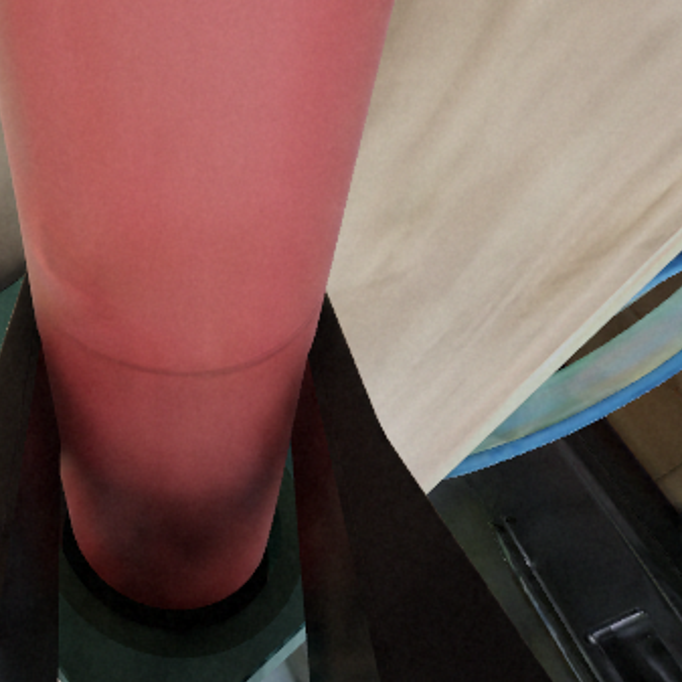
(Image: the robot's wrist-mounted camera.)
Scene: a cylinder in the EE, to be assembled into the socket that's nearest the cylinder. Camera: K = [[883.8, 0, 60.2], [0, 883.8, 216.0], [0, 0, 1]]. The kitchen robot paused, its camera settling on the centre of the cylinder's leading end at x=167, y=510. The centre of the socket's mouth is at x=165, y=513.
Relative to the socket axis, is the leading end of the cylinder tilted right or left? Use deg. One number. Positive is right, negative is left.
+1
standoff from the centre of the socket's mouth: 2 mm
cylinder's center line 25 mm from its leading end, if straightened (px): x=170, y=461

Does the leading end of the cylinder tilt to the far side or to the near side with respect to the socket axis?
near side

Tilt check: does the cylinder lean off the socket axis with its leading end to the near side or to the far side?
near side
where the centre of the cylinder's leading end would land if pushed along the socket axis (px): x=167, y=513
